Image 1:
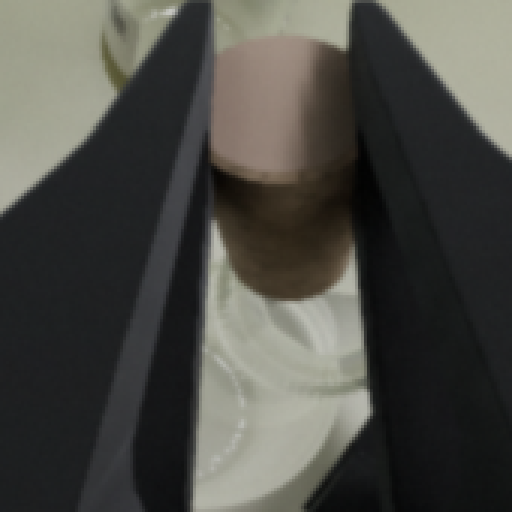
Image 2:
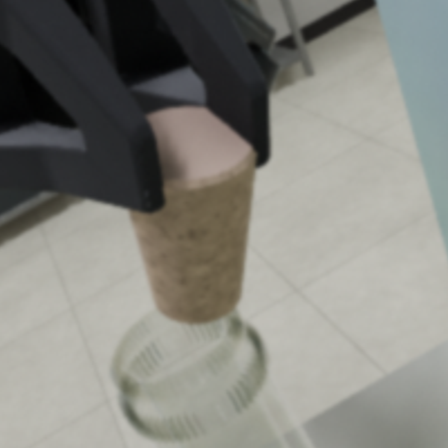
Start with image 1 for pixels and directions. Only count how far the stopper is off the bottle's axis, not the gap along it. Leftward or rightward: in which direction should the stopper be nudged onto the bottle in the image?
Rightward
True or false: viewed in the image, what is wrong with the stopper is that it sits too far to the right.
False
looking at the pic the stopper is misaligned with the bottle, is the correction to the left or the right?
to the right
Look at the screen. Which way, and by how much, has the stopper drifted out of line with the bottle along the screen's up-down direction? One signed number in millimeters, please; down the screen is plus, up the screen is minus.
-3.2 mm
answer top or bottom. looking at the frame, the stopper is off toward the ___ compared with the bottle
top
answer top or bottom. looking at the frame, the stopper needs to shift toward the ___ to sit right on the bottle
bottom
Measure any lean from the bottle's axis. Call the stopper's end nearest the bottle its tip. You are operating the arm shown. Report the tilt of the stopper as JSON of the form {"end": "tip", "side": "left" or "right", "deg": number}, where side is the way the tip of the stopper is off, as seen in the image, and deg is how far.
{"end": "tip", "side": "right", "deg": 13}
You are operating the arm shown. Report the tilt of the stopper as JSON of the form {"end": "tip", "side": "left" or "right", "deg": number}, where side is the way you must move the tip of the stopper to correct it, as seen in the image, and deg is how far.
{"end": "tip", "side": "left", "deg": 13}
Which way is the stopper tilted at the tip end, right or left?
Right
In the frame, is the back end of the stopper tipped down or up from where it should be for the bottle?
up
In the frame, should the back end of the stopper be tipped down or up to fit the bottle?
down
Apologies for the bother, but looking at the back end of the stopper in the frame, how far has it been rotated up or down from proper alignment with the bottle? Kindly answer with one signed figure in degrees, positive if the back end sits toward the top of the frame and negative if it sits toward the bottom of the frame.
+19°
